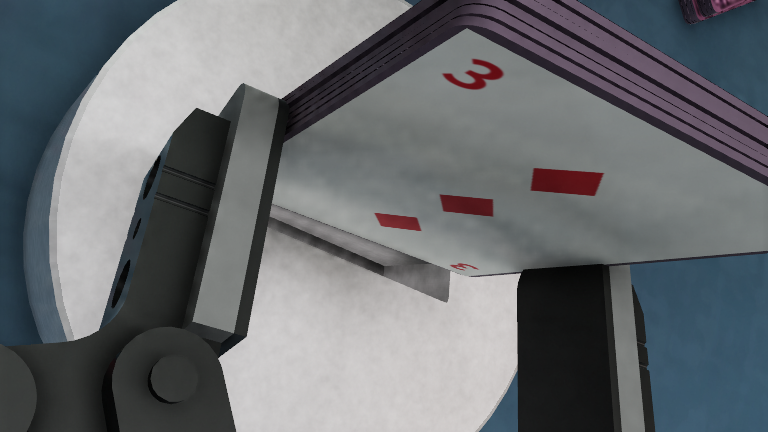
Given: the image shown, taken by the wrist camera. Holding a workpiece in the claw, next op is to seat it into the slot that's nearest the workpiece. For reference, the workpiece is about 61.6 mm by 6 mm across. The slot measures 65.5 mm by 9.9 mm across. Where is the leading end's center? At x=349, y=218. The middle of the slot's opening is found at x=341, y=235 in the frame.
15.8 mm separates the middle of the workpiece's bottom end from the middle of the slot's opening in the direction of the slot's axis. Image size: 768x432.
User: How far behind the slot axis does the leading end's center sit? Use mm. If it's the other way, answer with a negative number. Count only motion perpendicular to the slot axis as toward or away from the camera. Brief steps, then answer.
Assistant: Leading end at x=349, y=218, slot at x=341, y=235
Gap along the axis ≈ 15.8 mm
Pushed straight in, it lands at x=315, y=224
Its miss has a component of 24.0 px toward the viewer
Scale that way ≈ 3.96 px/mm
Offset = 24.0 / 3.96 = 6.1 mm
=> -6.1
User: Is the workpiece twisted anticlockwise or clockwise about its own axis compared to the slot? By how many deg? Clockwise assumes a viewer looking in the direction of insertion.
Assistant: anticlockwise, 2 degrees
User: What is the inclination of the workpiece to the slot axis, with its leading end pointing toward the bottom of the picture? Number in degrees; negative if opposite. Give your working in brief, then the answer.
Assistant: Leading end at x=349, y=218
50 mm back along its center line: x=488, y=181
If it were straight, that would be at x=508, y=192
The difference has a component of 13.1 px toward the top of the picture
At about 6.74 px/mm, that's 13.1 / 6.74 = 1.9 mm
Its tail end leans asin(1.9 / 50) = 2° that way, so its leading end points toward the bottom of the picture
=> 2
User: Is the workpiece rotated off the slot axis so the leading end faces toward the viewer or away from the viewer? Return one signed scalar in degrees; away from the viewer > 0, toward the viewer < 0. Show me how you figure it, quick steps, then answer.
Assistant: Leading end at x=349, y=218
50 mm back along its center line: x=488, y=181
If it were straight, that would be at x=508, y=192
The difference has a component of 17.5 px toward the viewer
At about 5.21 px/mm, that's 17.5 / 5.21 = 3.4 mm
Its tail end leans asin(3.4 / 50) = 4° that way, so its leading end points away from the viewer
=> 4
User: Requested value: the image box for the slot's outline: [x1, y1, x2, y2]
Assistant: [213, 156, 450, 303]
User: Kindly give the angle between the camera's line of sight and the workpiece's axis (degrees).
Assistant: 25 degrees
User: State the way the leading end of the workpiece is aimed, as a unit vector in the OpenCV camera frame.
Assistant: [-0.45, 0.11, 0.89]
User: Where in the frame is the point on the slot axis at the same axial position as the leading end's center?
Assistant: x=377, y=231
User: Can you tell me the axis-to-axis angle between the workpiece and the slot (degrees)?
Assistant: 4 degrees
